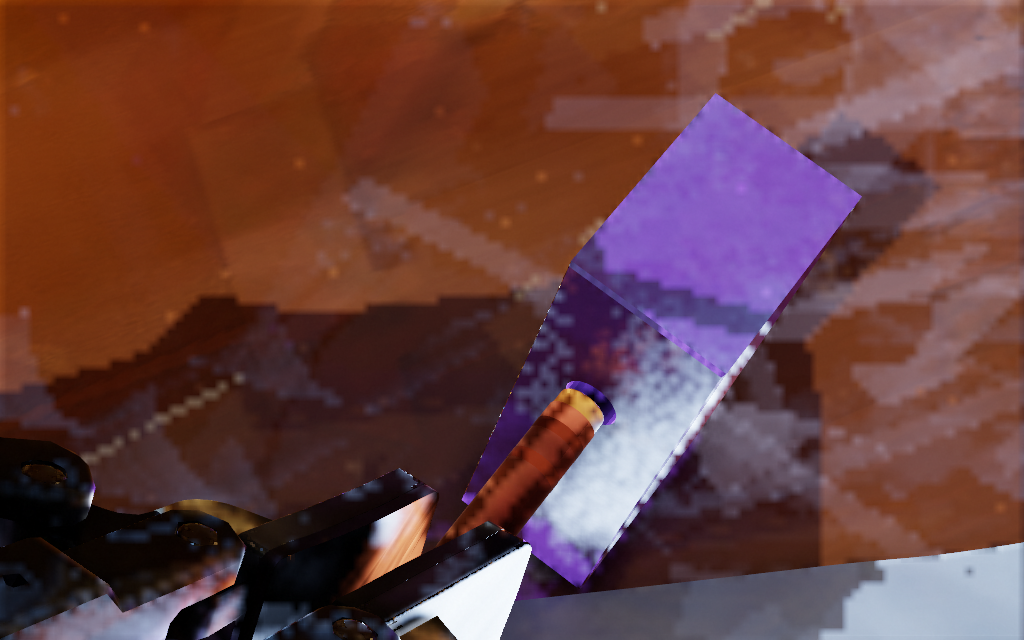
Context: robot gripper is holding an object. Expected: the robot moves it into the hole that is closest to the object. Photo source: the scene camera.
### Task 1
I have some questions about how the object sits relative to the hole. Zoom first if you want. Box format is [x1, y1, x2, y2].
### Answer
[420, 310, 700, 590]
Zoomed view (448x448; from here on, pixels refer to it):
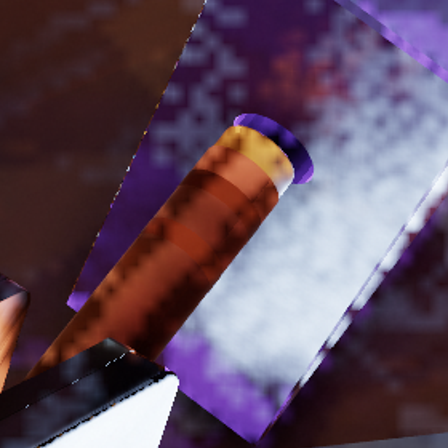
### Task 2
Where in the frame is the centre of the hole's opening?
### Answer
(273, 149)
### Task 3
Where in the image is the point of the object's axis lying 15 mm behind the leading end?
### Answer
(166, 272)
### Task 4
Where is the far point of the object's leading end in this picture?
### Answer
(250, 166)
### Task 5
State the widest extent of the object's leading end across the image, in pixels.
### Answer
83
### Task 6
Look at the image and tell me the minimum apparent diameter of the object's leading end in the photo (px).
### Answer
35
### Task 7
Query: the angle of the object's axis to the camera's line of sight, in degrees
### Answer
65
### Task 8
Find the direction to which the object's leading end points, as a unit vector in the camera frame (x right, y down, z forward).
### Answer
[0.58, -0.69, 0.43]
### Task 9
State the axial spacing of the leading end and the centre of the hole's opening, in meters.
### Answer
0.002
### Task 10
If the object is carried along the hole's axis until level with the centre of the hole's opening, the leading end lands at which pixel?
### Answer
(274, 136)
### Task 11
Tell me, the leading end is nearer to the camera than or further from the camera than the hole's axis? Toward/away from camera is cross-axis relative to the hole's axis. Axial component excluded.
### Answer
nearer
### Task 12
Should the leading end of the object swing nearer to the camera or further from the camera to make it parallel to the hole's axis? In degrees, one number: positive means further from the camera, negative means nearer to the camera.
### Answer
4
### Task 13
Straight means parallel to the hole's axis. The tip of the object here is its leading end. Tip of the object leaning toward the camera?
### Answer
Yes
